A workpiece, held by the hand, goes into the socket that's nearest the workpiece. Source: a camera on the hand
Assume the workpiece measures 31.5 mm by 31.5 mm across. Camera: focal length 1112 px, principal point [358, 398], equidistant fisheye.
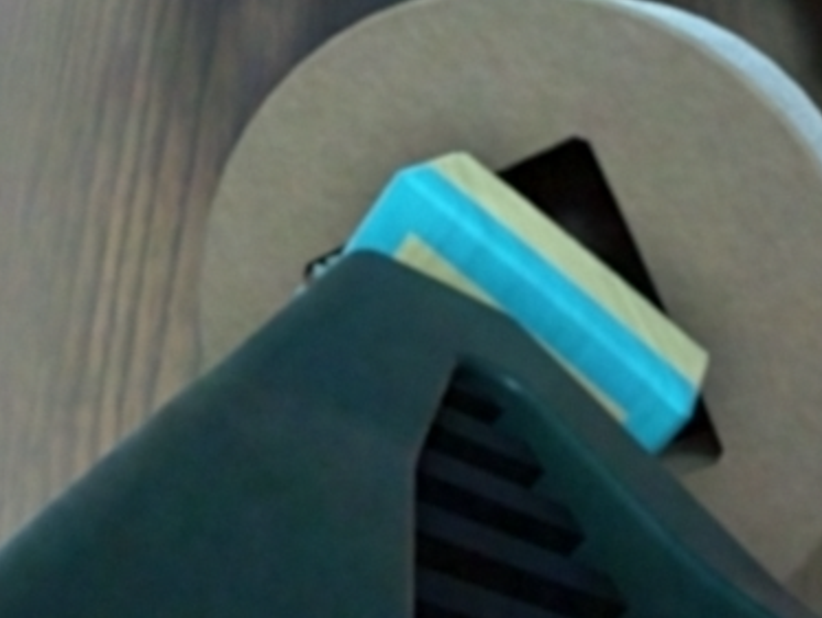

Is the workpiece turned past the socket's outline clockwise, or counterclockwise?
counterclockwise

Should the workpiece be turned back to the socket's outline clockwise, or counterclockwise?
clockwise

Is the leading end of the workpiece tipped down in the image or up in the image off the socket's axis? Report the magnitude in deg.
0 degrees

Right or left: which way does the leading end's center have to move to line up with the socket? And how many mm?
right, 0.1 mm

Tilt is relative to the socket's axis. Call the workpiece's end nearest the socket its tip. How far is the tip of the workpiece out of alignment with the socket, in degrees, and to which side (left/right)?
2 degrees, left

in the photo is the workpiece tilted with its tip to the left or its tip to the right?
left

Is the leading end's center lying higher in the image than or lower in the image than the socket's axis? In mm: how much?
higher, 0.1 mm
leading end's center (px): [493, 367]
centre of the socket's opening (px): [505, 359]
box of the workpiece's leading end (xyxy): [296, 144, 717, 569]
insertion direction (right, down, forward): [0.43, -0.30, 0.85]
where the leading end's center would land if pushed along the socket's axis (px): [504, 358]
